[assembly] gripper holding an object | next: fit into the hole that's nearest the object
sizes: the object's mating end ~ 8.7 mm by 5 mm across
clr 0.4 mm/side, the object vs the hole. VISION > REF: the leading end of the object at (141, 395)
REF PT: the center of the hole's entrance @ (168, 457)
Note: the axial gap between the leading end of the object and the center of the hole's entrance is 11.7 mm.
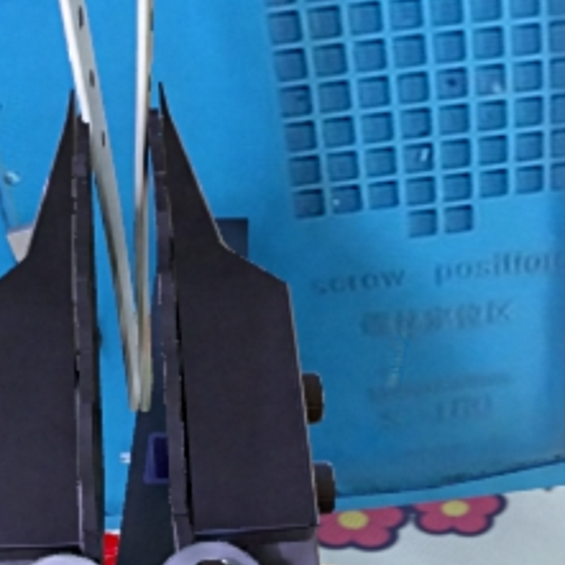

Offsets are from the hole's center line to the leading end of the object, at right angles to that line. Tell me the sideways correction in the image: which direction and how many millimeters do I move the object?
Right, 3.6 mm
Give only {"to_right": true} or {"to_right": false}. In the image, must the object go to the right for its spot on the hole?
{"to_right": true}
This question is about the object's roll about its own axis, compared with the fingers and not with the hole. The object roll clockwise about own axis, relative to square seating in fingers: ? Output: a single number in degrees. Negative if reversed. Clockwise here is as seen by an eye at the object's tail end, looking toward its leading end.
+6
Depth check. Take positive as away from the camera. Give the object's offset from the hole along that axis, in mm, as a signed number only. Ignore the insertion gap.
+1.5
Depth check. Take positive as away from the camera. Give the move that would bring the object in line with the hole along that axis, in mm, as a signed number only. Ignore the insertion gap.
-1.5
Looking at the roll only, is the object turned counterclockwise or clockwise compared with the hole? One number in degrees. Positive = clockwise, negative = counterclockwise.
-1
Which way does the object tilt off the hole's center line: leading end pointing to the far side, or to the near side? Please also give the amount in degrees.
near side, 1 degree
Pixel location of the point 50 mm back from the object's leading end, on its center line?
(116, 78)
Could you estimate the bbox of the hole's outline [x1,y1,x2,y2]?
[148, 437, 188, 479]
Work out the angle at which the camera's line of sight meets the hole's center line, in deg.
47 degrees
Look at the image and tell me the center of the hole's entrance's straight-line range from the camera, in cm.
15.6 cm
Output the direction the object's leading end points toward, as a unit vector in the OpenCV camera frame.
[0.07, 0.83, 0.56]
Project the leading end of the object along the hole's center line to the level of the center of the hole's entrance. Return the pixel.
(145, 452)
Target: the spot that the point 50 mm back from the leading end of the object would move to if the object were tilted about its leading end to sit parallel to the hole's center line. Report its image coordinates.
(117, 81)
